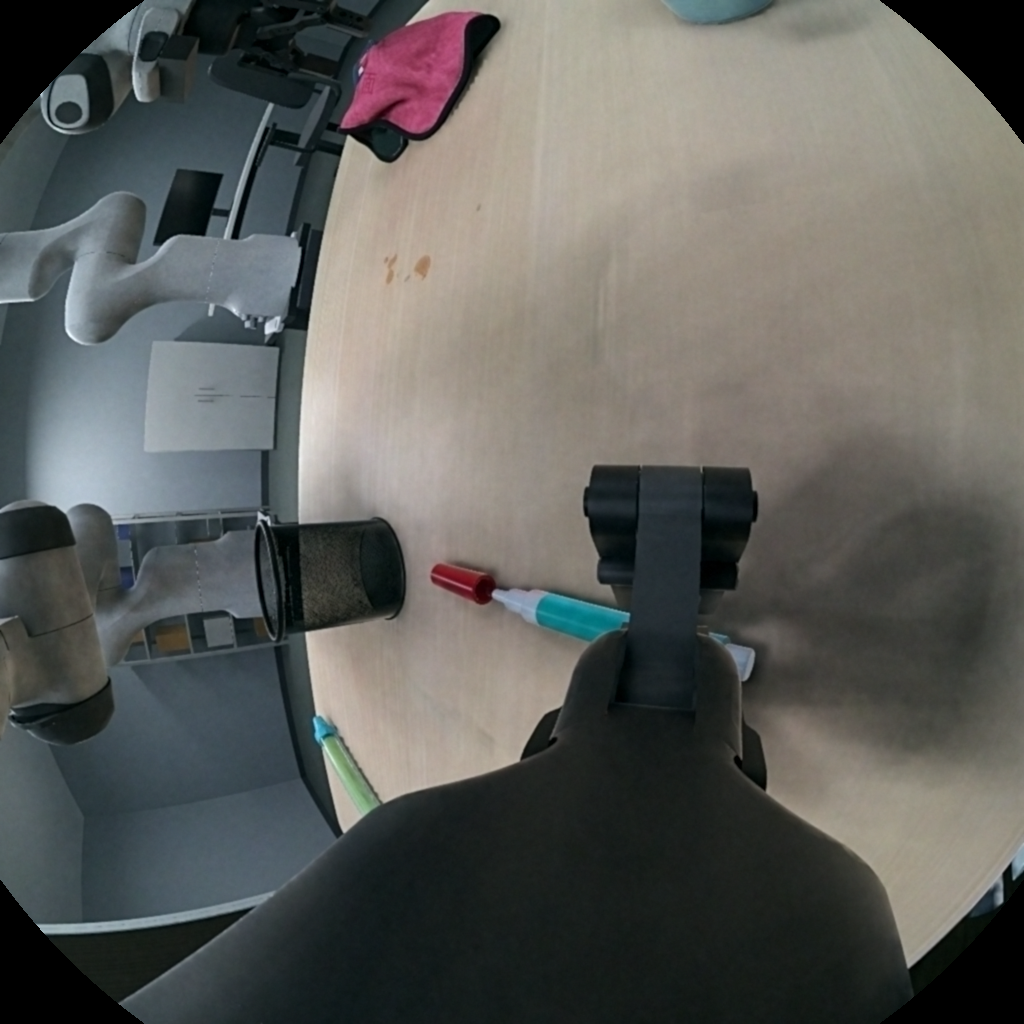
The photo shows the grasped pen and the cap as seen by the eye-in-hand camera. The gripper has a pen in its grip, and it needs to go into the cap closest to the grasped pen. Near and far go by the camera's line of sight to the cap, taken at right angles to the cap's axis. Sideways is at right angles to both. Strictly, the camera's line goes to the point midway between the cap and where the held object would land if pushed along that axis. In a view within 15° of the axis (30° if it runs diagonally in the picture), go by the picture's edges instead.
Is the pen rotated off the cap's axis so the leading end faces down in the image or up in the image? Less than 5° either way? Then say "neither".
neither
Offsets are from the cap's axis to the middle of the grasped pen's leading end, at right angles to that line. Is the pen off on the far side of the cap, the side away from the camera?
Yes
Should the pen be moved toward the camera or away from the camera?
toward the camera
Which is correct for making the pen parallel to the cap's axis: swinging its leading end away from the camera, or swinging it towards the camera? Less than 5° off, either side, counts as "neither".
neither
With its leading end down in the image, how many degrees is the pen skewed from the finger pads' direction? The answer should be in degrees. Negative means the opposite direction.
0
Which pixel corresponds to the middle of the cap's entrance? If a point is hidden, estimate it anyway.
(484, 589)
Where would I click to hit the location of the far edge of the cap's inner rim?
(492, 592)
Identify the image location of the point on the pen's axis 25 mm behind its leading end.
(519, 601)
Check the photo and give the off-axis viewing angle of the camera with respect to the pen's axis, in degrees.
41
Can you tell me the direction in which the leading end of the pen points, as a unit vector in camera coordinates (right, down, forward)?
[-0.67, -0.07, 0.74]
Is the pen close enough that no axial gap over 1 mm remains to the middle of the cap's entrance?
yes
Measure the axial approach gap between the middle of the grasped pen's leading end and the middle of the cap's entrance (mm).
0.1
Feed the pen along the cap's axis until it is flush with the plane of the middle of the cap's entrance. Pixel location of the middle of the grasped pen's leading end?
(487, 591)
